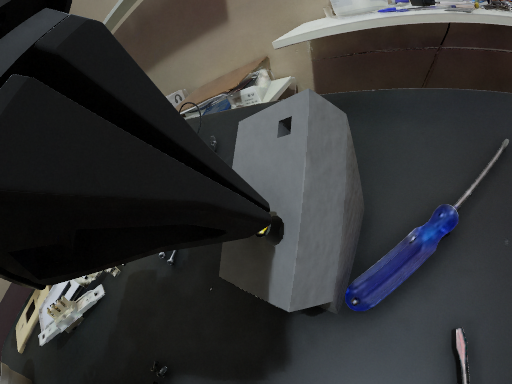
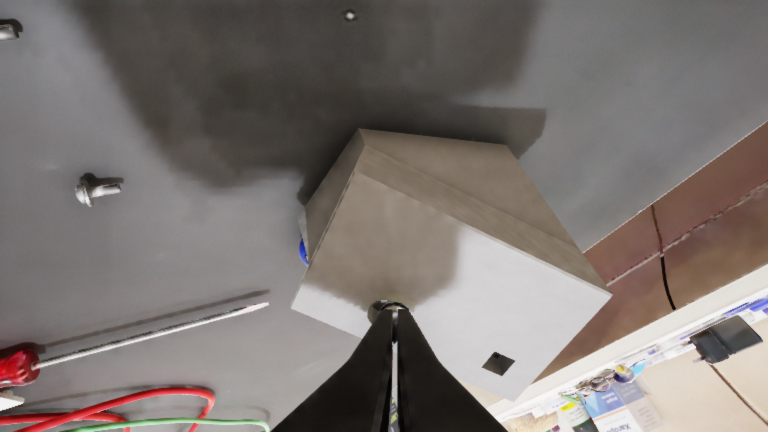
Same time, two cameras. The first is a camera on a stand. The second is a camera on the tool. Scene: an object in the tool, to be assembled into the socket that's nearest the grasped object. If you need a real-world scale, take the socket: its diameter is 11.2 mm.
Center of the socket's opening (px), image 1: [273, 230]
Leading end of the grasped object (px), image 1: [264, 224]
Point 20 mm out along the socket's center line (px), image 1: [225, 225]
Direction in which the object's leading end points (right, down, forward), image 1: [0.81, 0.16, 0.56]
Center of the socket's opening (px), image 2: [384, 314]
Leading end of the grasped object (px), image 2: [395, 313]
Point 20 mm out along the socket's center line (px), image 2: [379, 364]
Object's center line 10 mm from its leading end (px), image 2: [393, 336]
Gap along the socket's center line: 1.9 mm
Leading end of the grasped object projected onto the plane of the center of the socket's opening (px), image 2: [395, 309]
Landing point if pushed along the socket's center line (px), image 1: [268, 224]

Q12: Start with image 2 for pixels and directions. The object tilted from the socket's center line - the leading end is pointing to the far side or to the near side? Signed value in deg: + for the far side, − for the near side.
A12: 1.3

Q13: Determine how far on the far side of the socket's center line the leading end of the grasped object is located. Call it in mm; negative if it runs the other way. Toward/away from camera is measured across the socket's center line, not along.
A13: -2.5

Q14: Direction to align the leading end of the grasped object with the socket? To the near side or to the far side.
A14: Far side
